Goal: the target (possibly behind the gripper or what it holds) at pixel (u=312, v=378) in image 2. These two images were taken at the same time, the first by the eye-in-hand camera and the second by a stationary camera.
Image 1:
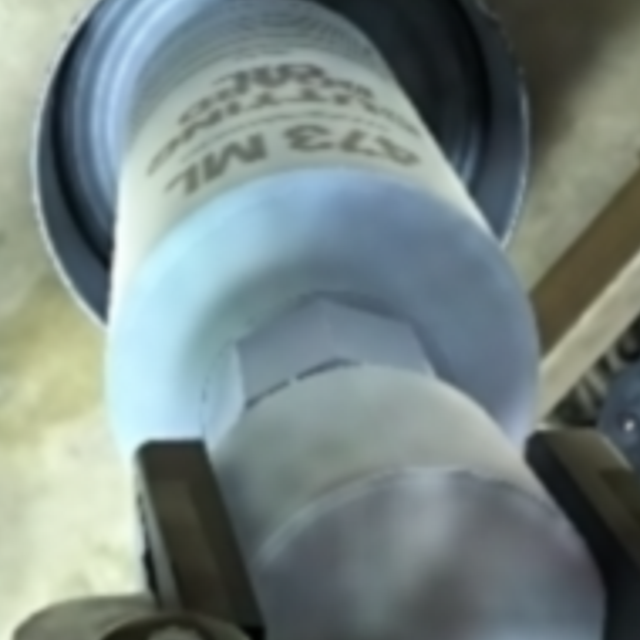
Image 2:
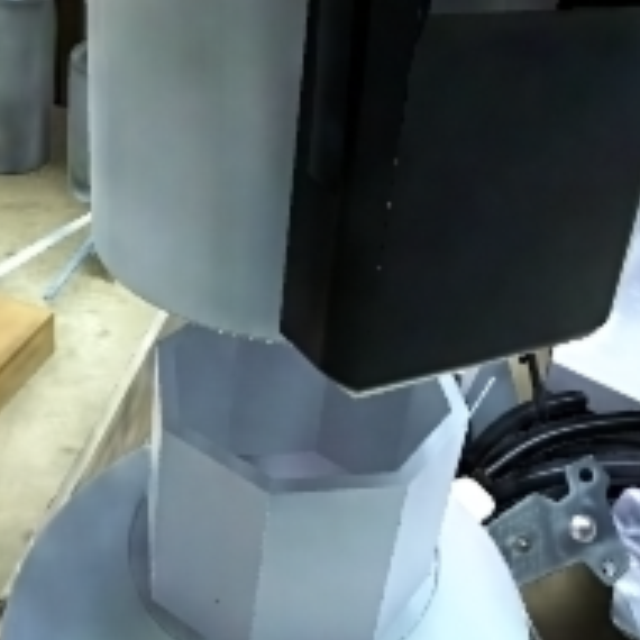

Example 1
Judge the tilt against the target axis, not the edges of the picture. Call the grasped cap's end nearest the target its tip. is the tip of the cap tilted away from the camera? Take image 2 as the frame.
no
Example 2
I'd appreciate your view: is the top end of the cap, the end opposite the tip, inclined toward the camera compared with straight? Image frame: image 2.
No
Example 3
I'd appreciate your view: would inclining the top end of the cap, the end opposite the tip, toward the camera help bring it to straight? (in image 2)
Yes
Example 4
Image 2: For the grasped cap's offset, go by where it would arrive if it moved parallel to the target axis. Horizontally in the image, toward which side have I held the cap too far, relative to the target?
The left.
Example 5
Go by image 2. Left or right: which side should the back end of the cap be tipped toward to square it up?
Right
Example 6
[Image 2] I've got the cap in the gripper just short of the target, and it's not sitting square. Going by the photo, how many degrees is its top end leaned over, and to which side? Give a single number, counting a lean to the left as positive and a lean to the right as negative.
3°
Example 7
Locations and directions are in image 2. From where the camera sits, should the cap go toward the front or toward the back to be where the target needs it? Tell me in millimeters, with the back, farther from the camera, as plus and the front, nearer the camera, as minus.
+1 mm
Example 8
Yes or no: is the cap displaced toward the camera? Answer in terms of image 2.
Yes
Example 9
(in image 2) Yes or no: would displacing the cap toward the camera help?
No
